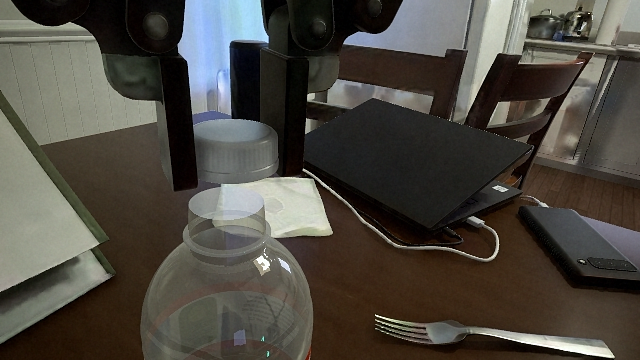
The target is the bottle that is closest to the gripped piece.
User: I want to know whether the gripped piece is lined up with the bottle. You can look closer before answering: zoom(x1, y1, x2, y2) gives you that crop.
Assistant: zoom(160, 100, 310, 250)
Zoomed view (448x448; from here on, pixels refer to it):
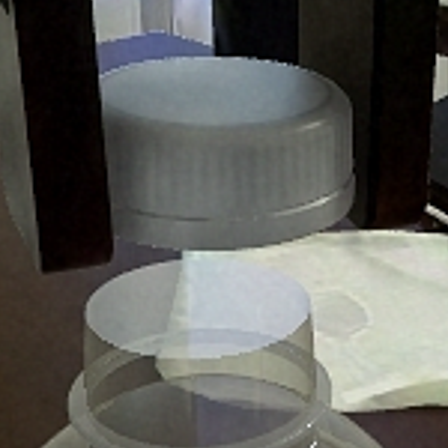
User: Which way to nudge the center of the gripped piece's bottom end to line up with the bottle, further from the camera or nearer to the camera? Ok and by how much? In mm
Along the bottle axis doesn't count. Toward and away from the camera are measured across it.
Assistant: further, 1.7 mm
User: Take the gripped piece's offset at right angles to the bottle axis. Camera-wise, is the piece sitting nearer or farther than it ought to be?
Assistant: nearer
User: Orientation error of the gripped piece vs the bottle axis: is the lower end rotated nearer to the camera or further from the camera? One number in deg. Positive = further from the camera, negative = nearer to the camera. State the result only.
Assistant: 0
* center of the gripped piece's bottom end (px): x=217, y=196
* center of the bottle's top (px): x=200, y=304
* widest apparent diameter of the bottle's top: 227 px
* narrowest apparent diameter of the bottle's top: 101 px
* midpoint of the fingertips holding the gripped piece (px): x=217, y=217
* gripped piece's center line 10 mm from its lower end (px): x=215, y=106
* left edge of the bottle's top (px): x=83, y=309
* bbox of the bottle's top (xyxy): [84, 258, 311, 359]
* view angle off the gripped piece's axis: 68°
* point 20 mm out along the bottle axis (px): x=194, y=134
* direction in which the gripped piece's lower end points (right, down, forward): [-0.07, 0.91, 0.40]
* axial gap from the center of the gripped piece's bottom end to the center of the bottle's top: 13.6 mm
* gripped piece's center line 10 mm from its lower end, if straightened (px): x=215, y=106
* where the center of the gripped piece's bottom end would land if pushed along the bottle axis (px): x=220, y=310
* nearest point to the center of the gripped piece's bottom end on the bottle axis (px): x=196, y=191
